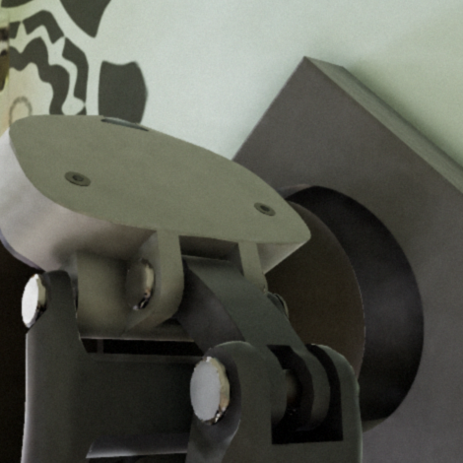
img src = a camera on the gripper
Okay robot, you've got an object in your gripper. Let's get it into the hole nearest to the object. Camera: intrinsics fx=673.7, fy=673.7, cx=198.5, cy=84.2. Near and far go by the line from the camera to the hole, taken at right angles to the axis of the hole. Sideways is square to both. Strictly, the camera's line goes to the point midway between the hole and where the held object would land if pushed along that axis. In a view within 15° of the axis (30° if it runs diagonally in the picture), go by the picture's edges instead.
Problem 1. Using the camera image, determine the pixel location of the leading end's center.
[277, 311]

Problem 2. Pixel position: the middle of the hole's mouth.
[305, 306]

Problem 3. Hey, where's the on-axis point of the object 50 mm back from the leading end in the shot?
[131, 327]

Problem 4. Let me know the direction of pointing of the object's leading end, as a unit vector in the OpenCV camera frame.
[0.77, 0.13, 0.62]

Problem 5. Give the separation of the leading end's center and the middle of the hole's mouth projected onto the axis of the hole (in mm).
6 mm

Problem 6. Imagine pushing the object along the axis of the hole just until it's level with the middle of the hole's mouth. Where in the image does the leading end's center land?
[288, 308]

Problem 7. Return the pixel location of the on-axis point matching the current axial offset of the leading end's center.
[294, 309]

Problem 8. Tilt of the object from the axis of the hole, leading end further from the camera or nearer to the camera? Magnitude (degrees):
nearer, 9.9 deg

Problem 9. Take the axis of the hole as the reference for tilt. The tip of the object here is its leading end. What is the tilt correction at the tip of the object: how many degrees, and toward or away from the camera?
9.9° away from the camera

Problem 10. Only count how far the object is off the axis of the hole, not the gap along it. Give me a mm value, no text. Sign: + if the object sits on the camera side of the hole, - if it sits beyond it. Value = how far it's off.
-6

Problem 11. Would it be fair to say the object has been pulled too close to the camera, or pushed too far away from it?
pushed

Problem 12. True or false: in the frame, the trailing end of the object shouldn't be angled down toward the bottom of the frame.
False

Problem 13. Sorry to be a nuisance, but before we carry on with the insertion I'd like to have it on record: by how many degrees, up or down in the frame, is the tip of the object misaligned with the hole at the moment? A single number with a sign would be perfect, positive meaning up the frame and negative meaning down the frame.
-5.7°

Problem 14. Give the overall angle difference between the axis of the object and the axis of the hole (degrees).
11.5 deg
